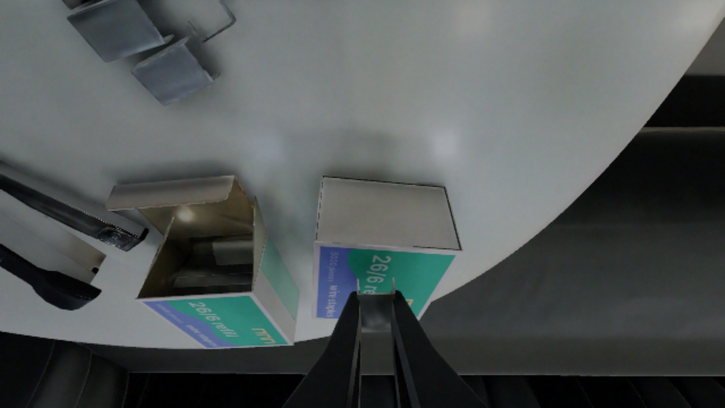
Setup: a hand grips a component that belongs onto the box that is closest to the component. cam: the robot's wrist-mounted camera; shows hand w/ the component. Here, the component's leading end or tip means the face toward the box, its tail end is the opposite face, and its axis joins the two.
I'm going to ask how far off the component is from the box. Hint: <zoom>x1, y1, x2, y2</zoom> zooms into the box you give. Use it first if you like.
<zoom>210, 18, 600, 408</zoom>
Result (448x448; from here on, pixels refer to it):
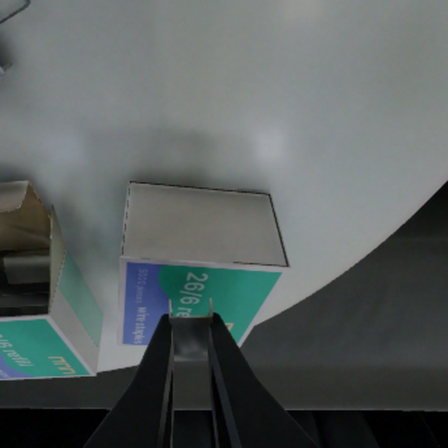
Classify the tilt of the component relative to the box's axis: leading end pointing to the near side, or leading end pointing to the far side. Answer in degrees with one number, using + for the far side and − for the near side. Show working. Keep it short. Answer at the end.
If it were straight, the component would be seen about 65° from end-on
It's seen about 63° from end-on
Its tail end leans 65 - 63 = 2° to the near side, so its leading end points to the far side
Answer: 2
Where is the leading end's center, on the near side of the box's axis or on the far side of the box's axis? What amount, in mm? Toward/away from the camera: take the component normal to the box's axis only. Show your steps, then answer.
Leading end at [190, 323], box at [190, 313]
Gap along the axis ≈ 10.6 mm
Pushed straight on, it lands at [189, 293]
Its miss has a component of 19.9 px to the near side
Scale that way ≈ 1.38 px/mm
Offset = 19.9 / 1.38 = 14.4 mm
Answer: near side, 14.4 mm
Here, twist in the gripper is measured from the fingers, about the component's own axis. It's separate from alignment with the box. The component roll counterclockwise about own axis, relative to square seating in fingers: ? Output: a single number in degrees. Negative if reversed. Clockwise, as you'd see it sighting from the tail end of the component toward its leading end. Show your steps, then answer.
Across its leading end, its midline runs from [170, 323] to [209, 322]
Square in the fingers, that would run from [170, 323] to [209, 322]
So it's rolled about 0°
Answer: 0
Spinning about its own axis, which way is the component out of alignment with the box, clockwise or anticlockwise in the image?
It's out anticlockwise.
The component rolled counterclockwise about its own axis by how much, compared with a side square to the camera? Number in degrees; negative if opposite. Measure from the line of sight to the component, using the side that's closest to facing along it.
-1
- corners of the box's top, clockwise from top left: [118, 256], [292, 268], [238, 351], [116, 346]
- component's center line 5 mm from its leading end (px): [190, 338]
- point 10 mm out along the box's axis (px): [191, 340]
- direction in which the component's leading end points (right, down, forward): [-0.01, -0.72, 0.70]
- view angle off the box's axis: 63°
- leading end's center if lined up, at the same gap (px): [191, 341]
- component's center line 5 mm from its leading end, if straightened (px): [190, 338]
